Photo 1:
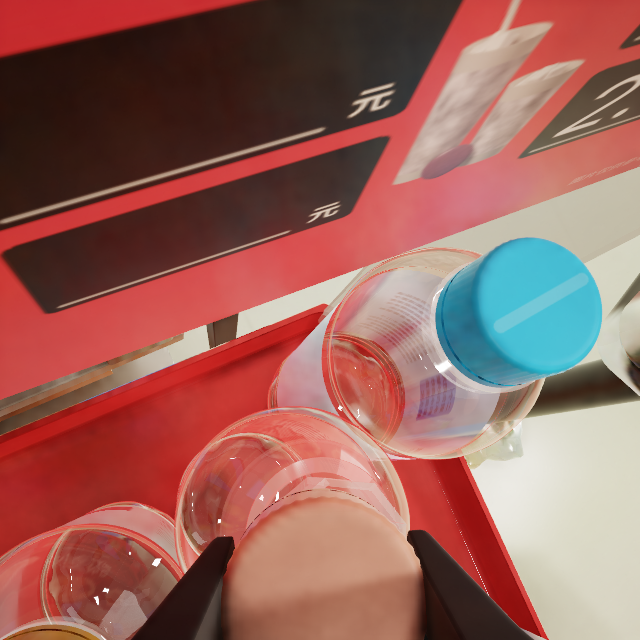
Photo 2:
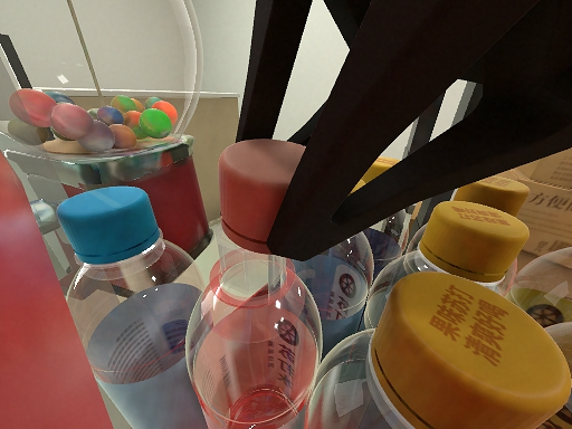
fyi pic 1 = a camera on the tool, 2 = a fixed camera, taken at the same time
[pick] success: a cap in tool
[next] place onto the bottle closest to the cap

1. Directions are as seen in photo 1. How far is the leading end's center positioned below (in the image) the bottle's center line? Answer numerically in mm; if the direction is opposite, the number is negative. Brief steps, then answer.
Leading end at (320, 580), bottle at (344, 545)
Gap along the axis ≈ 6.3 mm
Pushed straight on, it lands at (313, 574)
Its miss has a component of 28.2 px down in the image
Scale that way ≈ 6.0 px/mm
Offset = 28.2 / 6.0 = 4.7 mm
Final answer: 4.7

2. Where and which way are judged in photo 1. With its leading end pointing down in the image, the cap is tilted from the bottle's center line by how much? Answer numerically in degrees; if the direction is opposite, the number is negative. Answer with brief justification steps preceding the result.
Leading end at (320, 580)
20 mm back along its center line: (324, 606)
If it were straight, that would be at (350, 603)
The difference has a component of 2.9 px down in the image
At about 7.86 px/mm, that's 2.9 / 7.86 = 0.4 mm
Its tail end leans asin(0.4 / 20) = 1° that way, so its leading end points up in the image
Final answer: -1

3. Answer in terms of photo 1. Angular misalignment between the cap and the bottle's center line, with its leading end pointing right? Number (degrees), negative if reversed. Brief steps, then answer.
Leading end at (320, 580)
20 mm back along its center line: (324, 606)
If it were straight, that would be at (350, 603)
The difference has a component of 24.8 px left
At about 7.16 px/mm, that's 24.8 / 7.16 = 3.5 mm
Its tail end leans asin(3.5 / 20) = 10° that way, so its leading end points right
Final answer: 10
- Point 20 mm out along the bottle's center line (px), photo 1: (376, 560)
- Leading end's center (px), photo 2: (270, 218)
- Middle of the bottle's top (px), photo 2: (251, 230)
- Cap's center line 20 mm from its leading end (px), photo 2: (276, 158)
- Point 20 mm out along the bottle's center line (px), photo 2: (247, 172)
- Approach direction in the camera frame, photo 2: [-0.03, 0.88, 0.48]
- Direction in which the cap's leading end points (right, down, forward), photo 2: [-0.12, 0.79, 0.60]
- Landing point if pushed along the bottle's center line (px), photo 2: (270, 235)

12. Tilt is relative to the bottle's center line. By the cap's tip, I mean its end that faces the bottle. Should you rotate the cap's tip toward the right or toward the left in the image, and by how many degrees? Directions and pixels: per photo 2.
Toward the right, 4°

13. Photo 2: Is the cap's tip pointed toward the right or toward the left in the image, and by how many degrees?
Toward the left, 4°
